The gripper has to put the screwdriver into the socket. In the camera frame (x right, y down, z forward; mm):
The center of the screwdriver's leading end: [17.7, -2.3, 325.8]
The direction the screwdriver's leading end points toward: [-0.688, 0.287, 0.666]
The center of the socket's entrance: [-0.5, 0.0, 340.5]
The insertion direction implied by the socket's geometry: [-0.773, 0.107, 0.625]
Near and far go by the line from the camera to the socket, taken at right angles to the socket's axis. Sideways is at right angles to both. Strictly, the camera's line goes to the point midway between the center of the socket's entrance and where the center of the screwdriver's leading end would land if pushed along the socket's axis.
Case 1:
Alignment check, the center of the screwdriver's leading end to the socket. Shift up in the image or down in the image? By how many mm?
0.2 mm up
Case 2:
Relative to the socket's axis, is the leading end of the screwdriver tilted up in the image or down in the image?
down
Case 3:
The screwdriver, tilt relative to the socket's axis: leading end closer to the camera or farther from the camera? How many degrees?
4° farther
